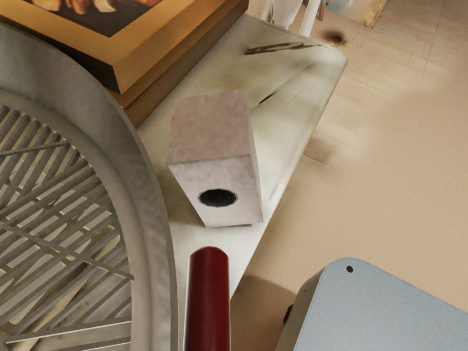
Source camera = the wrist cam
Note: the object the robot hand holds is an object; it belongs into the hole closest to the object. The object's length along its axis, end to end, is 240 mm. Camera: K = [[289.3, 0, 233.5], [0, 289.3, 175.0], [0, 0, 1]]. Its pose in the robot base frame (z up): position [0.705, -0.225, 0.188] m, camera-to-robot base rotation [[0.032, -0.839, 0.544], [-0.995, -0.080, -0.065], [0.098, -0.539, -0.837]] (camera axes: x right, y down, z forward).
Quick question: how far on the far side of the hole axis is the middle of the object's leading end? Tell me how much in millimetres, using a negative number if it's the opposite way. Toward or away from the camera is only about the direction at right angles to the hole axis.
1.6
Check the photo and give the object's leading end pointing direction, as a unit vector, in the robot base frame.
[1.00, 0.06, -0.05]
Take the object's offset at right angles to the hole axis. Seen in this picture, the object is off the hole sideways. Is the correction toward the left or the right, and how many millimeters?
Toward the right, 4.5 mm
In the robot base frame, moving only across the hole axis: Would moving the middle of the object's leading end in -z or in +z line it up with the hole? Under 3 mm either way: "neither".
neither
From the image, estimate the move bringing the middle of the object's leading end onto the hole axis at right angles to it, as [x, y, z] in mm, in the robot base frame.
[0.3, -4.4, 1.7]
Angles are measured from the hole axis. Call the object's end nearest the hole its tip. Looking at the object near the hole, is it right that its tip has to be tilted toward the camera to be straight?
Yes
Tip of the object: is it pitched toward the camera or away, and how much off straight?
Away, 3°
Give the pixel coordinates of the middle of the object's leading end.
[208, 251]
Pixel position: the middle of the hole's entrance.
[217, 198]
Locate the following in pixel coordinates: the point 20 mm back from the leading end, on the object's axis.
[208, 291]
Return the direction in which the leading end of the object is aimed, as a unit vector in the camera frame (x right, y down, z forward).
[-0.03, -0.81, 0.58]
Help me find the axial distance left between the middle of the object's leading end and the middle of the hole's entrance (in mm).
30.5
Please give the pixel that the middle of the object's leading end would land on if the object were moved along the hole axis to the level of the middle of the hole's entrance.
[210, 199]
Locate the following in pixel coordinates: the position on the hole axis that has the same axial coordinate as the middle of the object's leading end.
[217, 250]
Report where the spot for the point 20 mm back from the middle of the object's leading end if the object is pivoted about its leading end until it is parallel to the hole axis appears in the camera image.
[208, 291]
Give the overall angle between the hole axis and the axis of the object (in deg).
3
